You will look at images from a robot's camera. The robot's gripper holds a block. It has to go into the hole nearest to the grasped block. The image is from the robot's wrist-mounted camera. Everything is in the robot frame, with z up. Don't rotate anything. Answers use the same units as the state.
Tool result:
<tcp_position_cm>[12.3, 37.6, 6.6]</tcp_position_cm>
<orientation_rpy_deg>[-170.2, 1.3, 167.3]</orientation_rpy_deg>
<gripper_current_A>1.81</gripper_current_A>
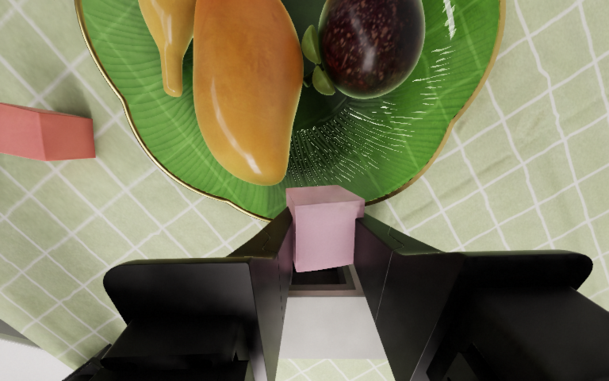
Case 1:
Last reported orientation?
[-170.2, 1.3, 167.3]
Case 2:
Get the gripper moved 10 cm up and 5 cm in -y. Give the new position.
[12.3, 32.6, 16.6]
